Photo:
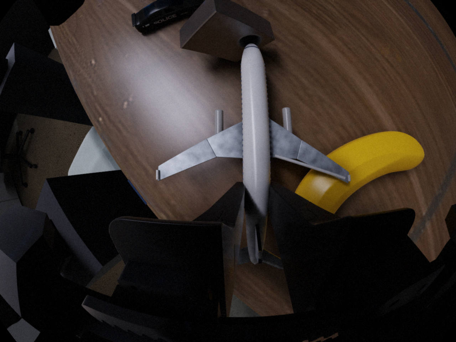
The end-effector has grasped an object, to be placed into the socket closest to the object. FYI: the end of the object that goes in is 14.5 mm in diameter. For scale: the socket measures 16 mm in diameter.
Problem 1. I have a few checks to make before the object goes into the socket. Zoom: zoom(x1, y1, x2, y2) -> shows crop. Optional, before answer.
zoom(190, 20, 300, 130)
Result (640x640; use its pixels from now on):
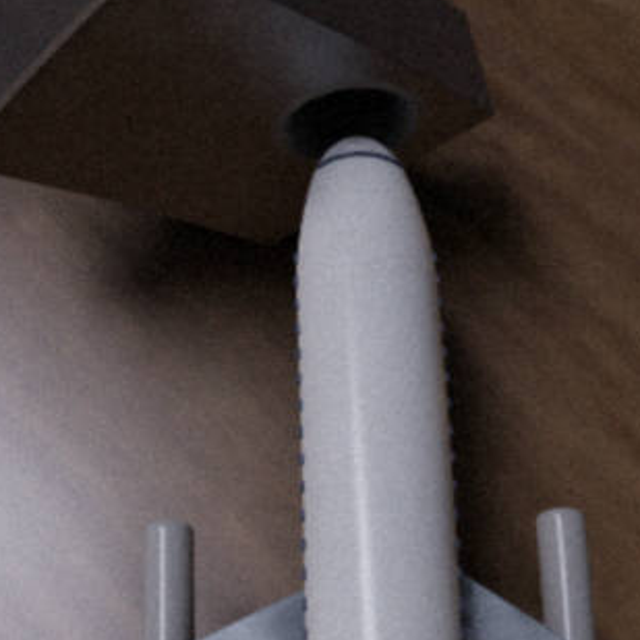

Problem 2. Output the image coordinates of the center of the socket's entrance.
(350, 126)

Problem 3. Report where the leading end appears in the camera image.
(356, 143)

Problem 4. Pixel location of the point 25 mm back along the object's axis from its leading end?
(370, 312)

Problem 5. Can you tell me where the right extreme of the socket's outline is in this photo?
(417, 115)

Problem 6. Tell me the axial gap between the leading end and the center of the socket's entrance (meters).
0.0026

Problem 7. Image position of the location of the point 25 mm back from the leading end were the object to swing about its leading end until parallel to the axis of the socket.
(393, 319)

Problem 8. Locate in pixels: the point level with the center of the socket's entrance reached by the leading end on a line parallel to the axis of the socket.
(352, 126)

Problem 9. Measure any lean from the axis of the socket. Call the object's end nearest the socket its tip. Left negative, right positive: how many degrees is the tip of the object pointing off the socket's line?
5°

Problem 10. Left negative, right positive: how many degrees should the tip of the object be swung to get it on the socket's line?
-5°

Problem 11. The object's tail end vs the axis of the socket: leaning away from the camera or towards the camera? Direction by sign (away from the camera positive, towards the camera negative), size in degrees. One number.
-6

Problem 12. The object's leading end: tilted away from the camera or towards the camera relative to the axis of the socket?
Away
